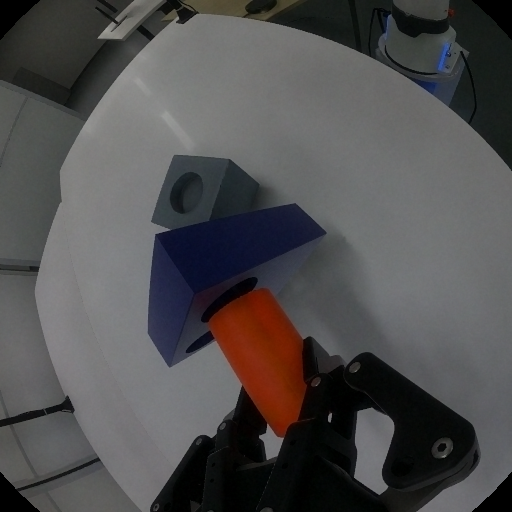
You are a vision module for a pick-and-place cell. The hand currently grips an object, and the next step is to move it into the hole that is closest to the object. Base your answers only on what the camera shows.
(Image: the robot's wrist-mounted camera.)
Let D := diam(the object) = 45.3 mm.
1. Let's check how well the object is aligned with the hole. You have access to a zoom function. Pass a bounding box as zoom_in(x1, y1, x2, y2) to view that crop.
zoom_in(160, 200, 400, 440)
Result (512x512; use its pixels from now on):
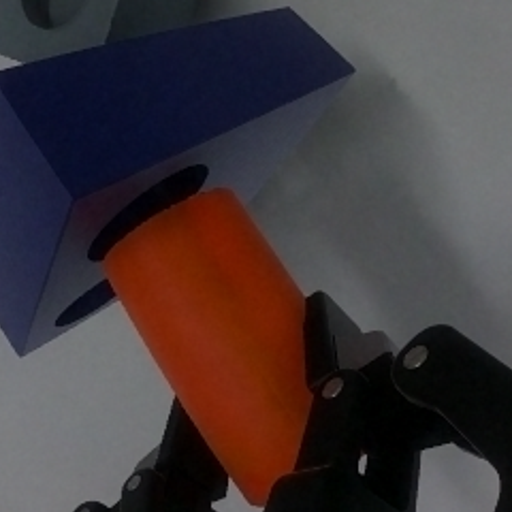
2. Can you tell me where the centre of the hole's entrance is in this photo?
[150, 215]
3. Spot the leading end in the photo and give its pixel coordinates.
[169, 231]
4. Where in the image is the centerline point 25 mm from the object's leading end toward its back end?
[213, 303]
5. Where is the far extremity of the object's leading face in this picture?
[179, 245]
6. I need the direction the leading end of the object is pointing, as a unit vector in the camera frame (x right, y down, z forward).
[-0.52, -0.76, 0.40]
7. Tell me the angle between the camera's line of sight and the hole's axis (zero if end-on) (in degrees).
75
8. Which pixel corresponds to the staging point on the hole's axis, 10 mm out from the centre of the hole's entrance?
[169, 240]
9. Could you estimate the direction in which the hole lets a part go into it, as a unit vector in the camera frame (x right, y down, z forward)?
[-0.63, -0.70, 0.33]
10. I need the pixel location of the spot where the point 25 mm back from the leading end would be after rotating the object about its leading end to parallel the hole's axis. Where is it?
[222, 297]
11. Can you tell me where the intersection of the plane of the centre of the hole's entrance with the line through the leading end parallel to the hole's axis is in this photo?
[152, 210]
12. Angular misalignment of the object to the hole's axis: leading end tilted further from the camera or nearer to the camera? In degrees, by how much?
3° further
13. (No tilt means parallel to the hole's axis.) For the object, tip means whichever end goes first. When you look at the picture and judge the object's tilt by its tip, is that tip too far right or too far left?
The tip is too far right.
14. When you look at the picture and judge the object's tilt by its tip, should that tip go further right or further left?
The tip should go further left.
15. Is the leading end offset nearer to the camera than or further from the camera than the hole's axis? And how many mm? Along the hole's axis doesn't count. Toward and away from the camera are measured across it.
Can't tell exactly from this view: somewhere between 8.0 mm nearer and 4.0 mm further. A closer look or another angle would help.
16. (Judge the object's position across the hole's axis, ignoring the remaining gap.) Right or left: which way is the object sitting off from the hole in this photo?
right
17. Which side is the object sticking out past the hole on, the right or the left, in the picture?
right
